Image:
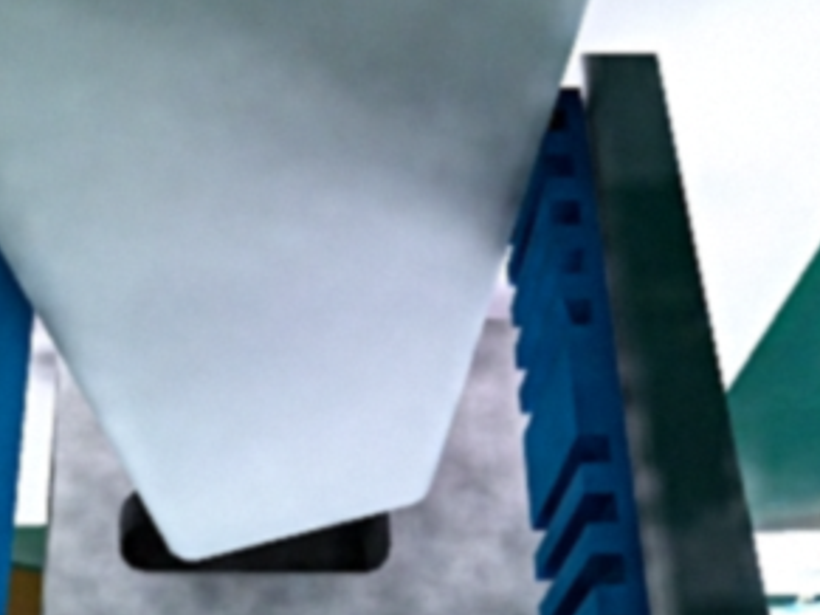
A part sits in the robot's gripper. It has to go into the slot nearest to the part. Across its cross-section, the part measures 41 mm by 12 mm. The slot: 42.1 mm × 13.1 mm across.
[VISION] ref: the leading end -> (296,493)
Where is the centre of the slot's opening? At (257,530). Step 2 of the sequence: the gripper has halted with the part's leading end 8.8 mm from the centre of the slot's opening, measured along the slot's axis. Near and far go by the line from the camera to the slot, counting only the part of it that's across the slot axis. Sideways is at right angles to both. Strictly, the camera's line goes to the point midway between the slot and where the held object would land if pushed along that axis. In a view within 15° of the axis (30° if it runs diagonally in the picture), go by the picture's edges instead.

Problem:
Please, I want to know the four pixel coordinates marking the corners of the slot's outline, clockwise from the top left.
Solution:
(120,487), (388,491), (391,573), (117,571)

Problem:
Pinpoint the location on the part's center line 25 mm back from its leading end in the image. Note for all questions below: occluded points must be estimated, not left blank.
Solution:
(293,449)

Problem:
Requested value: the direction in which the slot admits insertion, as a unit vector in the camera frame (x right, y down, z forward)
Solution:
[-0.18, 0.39, 0.91]

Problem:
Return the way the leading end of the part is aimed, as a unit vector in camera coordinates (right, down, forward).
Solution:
[-0.04, 0.35, 0.93]

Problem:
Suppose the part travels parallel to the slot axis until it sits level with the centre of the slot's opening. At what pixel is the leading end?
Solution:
(289,508)

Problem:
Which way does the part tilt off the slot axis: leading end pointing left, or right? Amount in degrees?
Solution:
7° right

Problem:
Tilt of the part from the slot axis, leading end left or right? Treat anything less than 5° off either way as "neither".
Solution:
right

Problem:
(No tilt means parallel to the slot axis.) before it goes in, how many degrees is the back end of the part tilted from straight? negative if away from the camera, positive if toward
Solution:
+5°

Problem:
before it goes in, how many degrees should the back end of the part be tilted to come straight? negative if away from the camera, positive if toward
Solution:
-5°

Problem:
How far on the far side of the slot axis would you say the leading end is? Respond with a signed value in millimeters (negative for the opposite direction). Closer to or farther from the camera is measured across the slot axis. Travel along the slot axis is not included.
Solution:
5.2

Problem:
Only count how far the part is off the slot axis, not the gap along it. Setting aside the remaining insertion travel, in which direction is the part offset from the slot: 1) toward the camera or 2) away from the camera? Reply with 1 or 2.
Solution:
2

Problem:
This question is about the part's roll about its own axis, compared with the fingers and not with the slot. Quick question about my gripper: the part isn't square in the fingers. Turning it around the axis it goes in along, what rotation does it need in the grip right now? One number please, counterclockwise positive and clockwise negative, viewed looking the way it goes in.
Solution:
-13°

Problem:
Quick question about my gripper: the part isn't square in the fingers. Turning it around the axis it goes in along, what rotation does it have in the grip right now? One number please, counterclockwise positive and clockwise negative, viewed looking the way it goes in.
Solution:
13°

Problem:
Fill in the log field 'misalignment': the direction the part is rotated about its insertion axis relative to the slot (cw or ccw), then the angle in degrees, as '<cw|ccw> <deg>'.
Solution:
ccw 13

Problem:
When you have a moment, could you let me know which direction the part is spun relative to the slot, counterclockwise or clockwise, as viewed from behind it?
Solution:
Counterclockwise
